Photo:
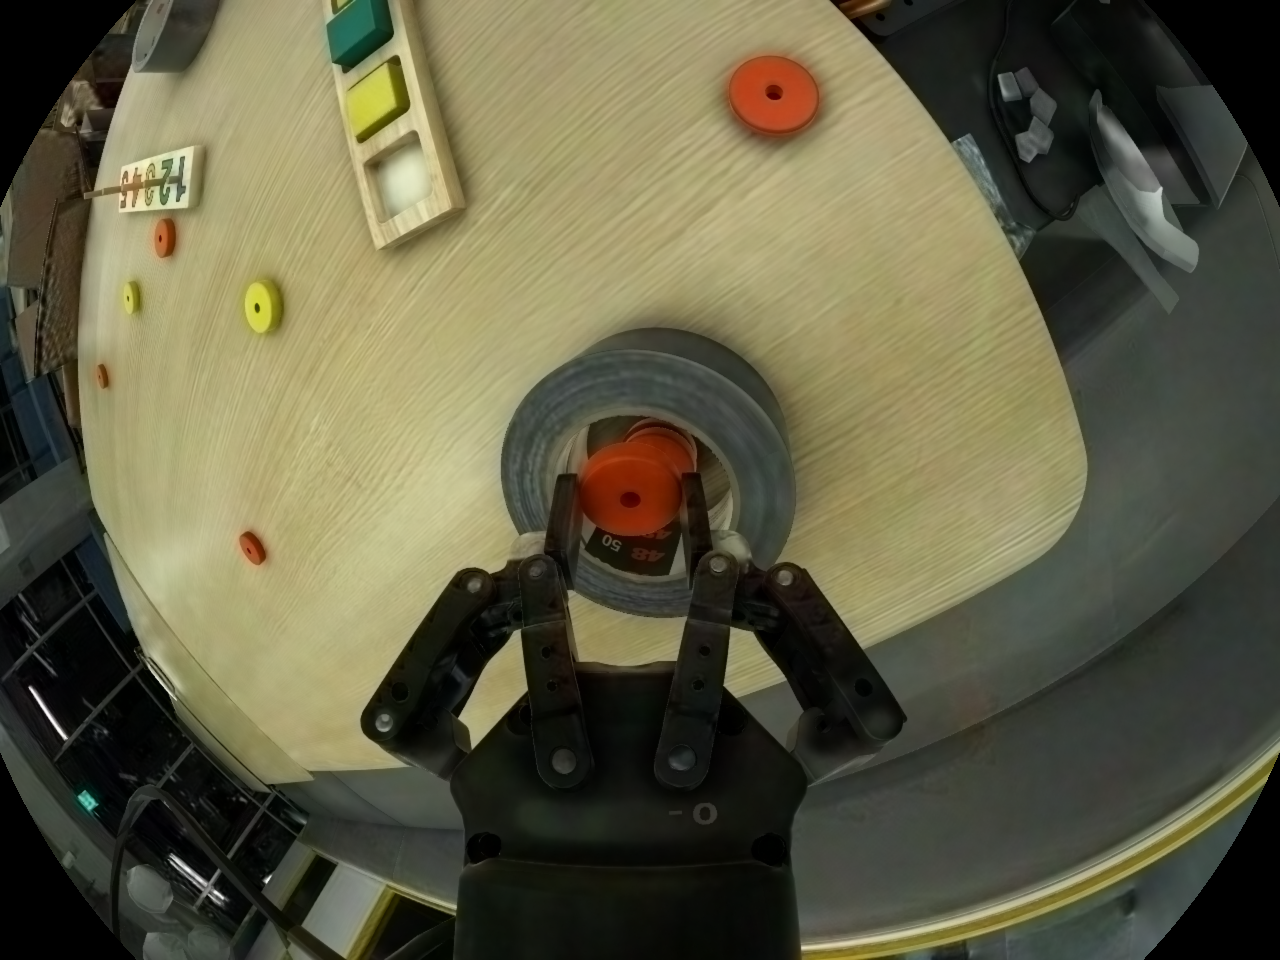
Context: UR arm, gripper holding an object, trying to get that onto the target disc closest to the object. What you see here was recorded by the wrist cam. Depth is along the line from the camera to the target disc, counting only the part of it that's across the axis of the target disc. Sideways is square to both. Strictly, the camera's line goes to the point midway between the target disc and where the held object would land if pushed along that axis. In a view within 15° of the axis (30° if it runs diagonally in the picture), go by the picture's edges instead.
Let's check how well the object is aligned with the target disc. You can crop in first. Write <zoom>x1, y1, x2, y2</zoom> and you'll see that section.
<zoom>530, 320, 790, 580</zoom>
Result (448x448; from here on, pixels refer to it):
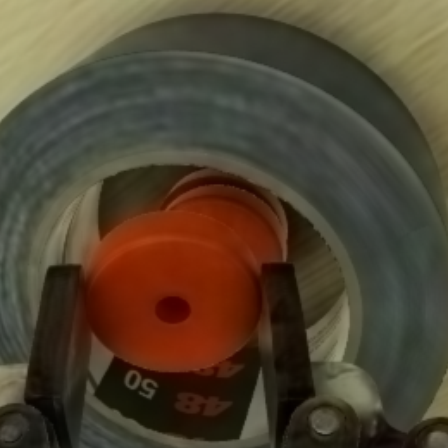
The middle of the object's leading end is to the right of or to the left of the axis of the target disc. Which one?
left
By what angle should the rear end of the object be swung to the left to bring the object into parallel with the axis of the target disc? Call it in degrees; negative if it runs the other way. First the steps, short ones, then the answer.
Leading end at (173, 280)
10 mm back along its center line: (172, 309)
If it were straight, that would be at (161, 302)
The difference has a component of 13.7 px to the right
At about 4.88 px/mm, that's 13.7 / 4.88 = 2.8 mm
Its rear end leans asin(2.8 / 10) = 16° that way, so its leading end points to the left
So: 16
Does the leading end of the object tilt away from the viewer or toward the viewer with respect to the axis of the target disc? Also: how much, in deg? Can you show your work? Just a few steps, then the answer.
Leading end at (173, 280)
10 mm back along its center line: (172, 309)
If it were straight, that would be at (161, 302)
The difference has a component of 2.7 px away from the viewer
At about 4.11 px/mm, that's 2.7 / 4.11 = 0.7 mm
Its rear end leans asin(0.7 / 10) = 4° that way, so its leading end points toward the viewer
So: toward, 4°
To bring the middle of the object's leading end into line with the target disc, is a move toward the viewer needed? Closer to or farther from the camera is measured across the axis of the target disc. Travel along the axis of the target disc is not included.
no
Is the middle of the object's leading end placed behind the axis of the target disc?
no
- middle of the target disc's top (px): (214, 260)
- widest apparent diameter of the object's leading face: 171 px
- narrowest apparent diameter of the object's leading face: 136 px
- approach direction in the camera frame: [0.22, -0.45, 0.87]
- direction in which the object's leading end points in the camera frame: [-0.01, -0.60, 0.80]
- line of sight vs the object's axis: 37°
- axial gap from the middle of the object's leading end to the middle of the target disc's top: 40.1 mm
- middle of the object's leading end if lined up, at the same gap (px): (178, 338)
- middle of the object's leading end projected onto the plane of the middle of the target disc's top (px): (210, 209)
